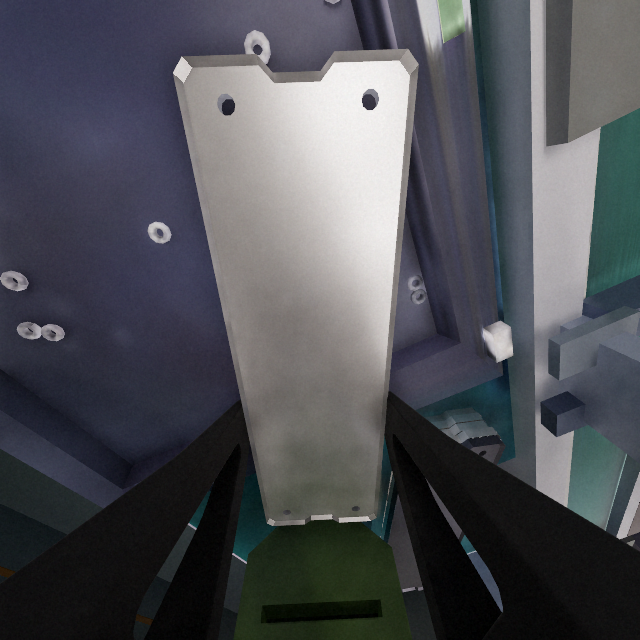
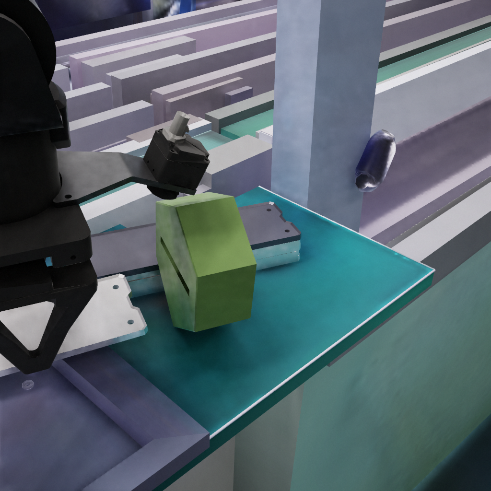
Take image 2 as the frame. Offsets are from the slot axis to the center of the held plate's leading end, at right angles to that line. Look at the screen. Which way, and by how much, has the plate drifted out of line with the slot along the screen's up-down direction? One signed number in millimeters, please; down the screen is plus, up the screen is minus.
+16 mm
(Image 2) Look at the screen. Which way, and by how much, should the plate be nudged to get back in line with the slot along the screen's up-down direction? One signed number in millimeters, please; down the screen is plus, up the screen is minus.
-16 mm
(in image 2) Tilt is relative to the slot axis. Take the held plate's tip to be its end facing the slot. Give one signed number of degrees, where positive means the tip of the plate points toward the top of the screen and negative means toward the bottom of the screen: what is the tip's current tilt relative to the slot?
2
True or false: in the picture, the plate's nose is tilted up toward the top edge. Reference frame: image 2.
True
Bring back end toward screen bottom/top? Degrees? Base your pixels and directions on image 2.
Toward screen top, 2°
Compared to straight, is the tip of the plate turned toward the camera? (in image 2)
Yes
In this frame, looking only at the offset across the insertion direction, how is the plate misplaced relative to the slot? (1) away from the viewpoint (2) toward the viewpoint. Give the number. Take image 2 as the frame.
1
